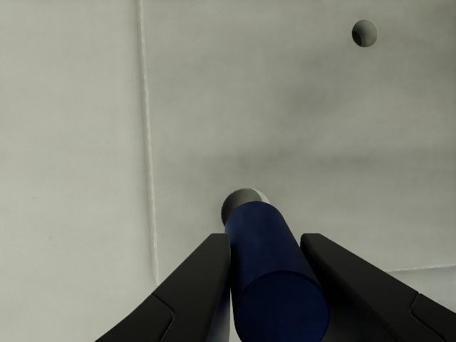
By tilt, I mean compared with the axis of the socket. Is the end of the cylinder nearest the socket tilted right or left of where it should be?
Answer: right

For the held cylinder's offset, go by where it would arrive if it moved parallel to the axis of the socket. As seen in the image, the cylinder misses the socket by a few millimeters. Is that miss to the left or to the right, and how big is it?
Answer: To the left, 3.1 mm

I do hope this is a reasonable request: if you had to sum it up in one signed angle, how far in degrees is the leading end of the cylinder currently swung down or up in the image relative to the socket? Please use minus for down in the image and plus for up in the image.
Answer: +8°

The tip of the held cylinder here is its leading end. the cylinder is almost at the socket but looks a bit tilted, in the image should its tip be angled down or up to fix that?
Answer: its tip should be angled down.

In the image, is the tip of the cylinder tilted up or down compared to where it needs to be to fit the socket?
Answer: up
